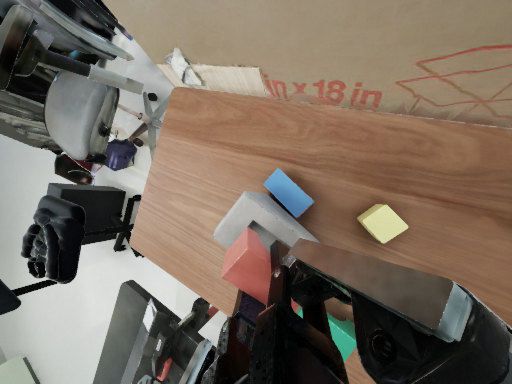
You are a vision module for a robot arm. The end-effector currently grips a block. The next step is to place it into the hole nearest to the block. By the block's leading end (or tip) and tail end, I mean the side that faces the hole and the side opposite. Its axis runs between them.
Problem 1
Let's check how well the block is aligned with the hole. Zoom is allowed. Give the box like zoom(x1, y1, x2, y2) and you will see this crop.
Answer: zoom(170, 170, 320, 320)
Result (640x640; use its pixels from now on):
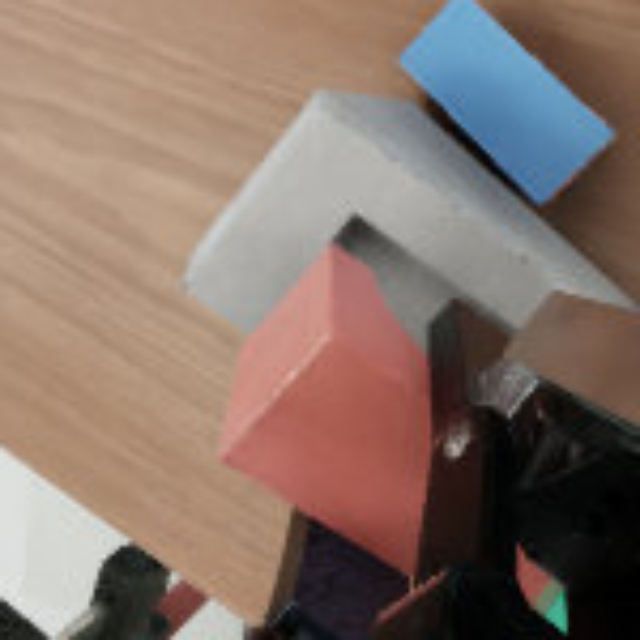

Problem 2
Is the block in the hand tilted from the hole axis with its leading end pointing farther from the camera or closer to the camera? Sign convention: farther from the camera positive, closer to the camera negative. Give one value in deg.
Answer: -4

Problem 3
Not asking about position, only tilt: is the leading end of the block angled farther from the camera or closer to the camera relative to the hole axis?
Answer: Closer

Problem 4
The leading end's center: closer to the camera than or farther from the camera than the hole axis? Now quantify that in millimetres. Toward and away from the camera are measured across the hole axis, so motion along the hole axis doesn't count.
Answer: Closer, 5 mm

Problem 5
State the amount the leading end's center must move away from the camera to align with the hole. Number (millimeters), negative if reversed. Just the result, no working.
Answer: 5
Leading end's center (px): [404, 375]
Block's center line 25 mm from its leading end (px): [417, 473]
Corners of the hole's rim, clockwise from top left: [353, 212], [553, 355], [474, 448], [273, 313]
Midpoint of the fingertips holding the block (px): [418, 410]
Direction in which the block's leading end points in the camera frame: [-0.04, -0.26, 0.96]
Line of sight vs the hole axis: 30°
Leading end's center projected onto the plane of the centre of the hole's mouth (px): [391, 320]
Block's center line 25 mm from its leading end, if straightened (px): [424, 461]
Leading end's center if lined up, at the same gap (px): [433, 392]
